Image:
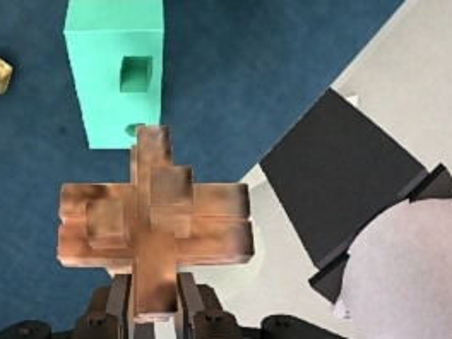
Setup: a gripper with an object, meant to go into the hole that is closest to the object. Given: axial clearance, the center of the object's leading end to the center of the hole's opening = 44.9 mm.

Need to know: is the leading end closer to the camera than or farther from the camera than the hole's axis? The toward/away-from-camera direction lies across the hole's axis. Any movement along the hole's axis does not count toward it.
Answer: closer
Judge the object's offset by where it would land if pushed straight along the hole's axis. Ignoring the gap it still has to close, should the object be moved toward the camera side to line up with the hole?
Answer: No
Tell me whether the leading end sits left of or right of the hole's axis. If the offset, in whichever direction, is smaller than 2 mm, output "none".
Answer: right
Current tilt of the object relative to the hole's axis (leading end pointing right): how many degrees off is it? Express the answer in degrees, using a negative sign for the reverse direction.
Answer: 0
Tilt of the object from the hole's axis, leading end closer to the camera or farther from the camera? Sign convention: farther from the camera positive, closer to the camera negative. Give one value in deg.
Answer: 0
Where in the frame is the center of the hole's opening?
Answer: (135, 75)
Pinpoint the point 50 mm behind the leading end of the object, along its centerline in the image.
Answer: (151, 257)
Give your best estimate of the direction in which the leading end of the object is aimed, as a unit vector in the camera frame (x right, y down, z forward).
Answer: [-0.02, -0.90, 0.44]
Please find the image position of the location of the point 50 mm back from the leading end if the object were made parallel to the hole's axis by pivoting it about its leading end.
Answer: (151, 258)
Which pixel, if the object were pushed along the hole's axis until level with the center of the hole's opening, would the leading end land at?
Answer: (149, 62)
